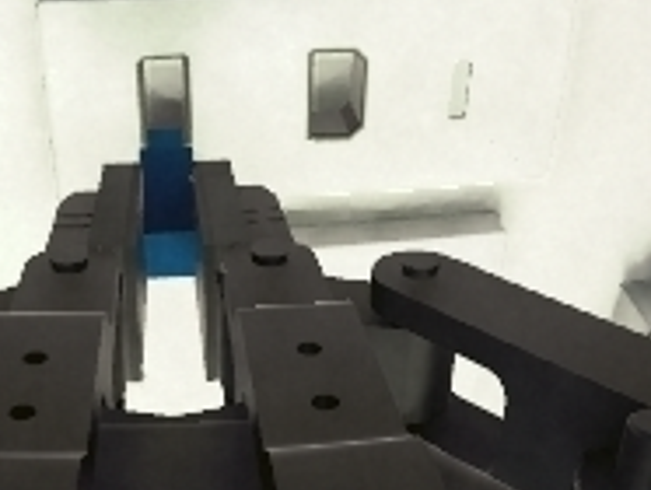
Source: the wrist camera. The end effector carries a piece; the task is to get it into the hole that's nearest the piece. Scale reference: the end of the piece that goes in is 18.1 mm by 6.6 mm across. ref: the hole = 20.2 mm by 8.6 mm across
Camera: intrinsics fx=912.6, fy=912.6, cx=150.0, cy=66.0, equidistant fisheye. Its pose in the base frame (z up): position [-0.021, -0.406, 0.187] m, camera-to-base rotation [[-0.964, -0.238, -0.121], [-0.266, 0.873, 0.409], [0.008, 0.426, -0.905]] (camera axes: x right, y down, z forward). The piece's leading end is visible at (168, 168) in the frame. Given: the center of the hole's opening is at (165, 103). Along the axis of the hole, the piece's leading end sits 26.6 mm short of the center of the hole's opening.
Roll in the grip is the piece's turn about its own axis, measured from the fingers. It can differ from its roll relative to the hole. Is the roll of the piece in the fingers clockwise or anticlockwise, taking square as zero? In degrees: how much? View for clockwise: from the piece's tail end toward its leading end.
2.8° anticlockwise
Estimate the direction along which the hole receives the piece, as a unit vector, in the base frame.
[0.00, 0.00, -1.00]
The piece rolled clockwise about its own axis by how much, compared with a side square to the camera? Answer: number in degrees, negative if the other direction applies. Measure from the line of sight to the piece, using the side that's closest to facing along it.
-1.9
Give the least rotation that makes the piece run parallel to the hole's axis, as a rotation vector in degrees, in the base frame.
[2, 1, 0]
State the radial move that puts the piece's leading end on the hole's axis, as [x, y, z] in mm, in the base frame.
[0.0, 0.0, 0.0]
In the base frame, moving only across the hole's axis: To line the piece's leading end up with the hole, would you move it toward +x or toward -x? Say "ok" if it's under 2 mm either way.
ok
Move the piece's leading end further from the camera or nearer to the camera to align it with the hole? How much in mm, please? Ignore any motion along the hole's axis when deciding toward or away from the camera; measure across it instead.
0 mm
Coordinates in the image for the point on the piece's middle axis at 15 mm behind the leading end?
(171, 216)
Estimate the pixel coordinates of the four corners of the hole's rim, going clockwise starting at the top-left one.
(142, 60), (183, 58), (187, 143), (148, 145)
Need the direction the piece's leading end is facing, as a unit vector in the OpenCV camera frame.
[-0.01, -0.45, 0.89]
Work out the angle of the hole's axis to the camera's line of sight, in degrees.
27.6
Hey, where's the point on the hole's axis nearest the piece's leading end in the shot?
(168, 168)
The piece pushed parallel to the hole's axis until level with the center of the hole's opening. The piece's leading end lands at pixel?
(165, 102)
